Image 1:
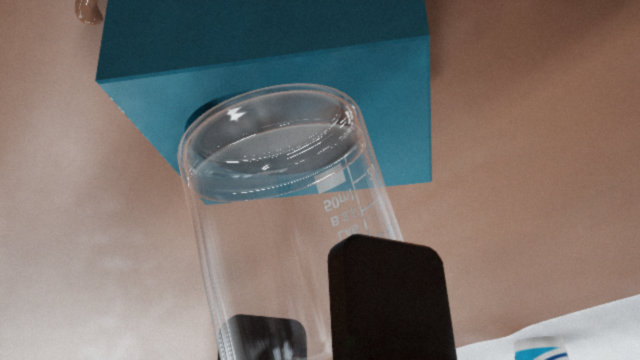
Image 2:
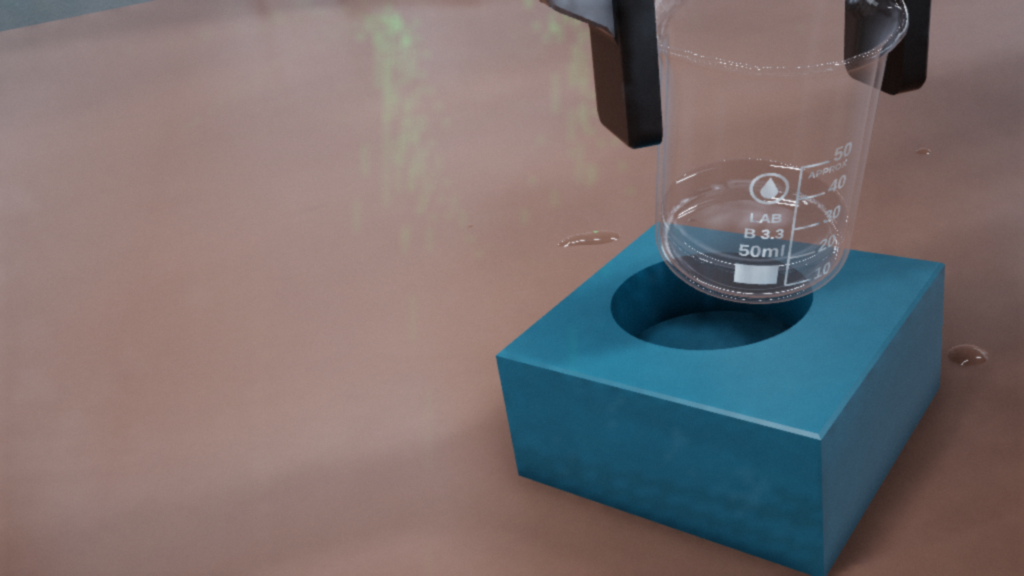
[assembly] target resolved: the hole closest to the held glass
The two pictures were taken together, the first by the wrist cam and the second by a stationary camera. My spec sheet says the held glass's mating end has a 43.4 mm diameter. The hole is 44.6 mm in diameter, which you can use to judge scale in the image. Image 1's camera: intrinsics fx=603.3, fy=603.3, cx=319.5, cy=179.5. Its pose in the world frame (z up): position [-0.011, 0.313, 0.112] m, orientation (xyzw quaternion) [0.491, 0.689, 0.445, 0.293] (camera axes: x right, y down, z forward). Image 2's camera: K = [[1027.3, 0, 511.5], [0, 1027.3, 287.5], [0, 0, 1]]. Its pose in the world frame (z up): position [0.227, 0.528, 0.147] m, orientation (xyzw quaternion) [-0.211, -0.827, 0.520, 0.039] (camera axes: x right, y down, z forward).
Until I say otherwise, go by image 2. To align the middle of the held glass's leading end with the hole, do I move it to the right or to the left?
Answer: left
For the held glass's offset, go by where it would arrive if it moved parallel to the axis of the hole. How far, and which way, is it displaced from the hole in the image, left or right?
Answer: 9.5 mm right
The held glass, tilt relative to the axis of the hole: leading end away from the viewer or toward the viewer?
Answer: away
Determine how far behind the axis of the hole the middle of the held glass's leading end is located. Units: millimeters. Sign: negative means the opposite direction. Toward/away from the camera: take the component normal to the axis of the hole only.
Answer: 12.3
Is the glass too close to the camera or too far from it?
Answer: Too far
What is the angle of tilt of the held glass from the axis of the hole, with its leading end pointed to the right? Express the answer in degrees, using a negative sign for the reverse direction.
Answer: -7
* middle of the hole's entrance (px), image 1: (271, 137)
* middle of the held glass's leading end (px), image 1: (267, 124)
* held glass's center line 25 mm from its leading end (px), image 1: (294, 224)
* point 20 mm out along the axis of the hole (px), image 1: (271, 208)
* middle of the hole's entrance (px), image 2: (709, 297)
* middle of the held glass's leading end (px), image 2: (749, 249)
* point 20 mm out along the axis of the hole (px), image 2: (703, 216)
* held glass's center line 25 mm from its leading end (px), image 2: (759, 159)
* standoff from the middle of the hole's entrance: 5.2 mm
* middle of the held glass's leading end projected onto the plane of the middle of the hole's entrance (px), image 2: (750, 269)
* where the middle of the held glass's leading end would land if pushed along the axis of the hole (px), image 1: (267, 105)
